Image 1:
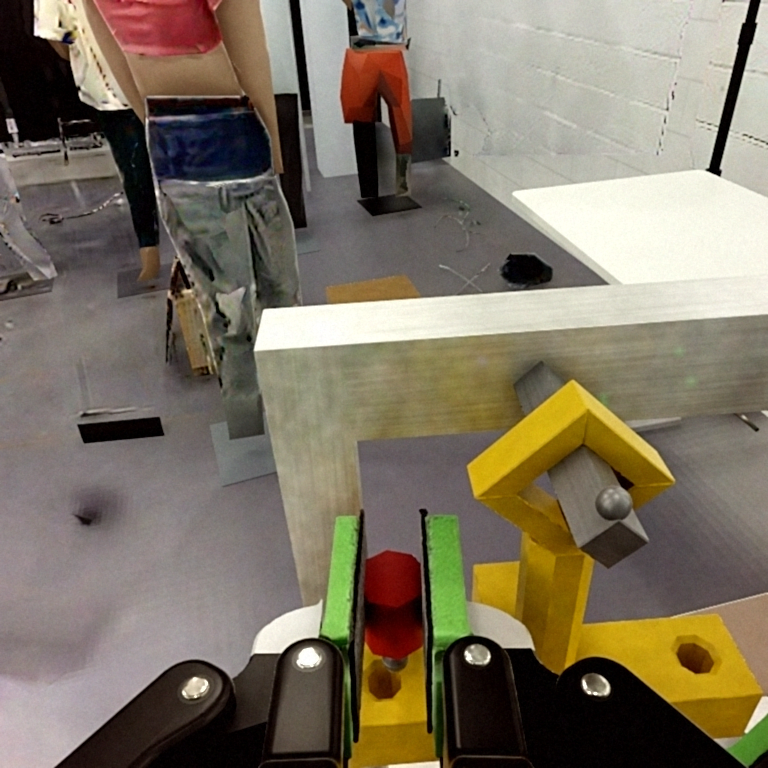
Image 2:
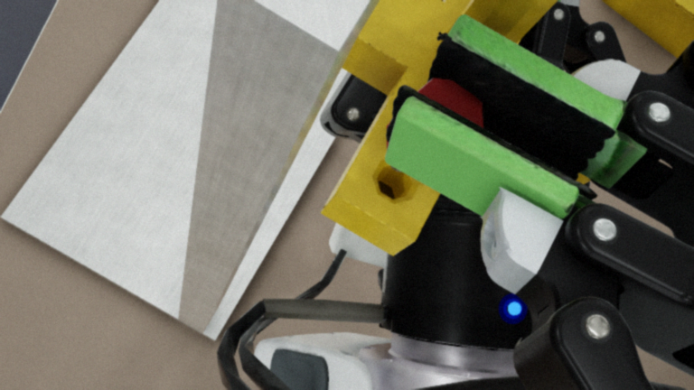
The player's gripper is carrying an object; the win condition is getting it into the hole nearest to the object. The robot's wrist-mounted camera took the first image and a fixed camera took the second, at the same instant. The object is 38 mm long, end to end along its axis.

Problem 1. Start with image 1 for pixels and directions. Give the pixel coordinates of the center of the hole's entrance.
(384, 679)
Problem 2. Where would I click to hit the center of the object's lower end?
(395, 667)
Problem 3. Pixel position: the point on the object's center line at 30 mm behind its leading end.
(392, 598)
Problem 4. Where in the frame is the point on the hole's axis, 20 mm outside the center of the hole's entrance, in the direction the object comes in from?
(380, 634)
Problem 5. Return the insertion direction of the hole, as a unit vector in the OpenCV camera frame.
[0.05, 0.83, 0.56]
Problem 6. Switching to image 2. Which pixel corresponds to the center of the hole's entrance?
(396, 180)
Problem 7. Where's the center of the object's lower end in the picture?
(396, 163)
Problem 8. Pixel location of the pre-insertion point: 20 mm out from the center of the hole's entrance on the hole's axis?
(419, 157)
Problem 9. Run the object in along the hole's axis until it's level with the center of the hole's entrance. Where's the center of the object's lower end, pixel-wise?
(394, 165)
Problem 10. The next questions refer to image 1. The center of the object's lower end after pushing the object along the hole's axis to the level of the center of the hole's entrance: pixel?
(395, 671)
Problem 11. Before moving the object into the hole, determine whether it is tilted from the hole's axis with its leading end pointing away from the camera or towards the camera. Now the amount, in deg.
away, 1 degree
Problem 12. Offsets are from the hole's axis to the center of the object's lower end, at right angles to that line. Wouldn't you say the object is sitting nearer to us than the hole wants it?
No
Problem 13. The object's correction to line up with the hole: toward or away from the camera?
Toward
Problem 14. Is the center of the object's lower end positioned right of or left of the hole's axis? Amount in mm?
right, 3.3 mm
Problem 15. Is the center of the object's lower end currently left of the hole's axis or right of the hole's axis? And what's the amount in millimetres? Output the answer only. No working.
right, 3.3 mm
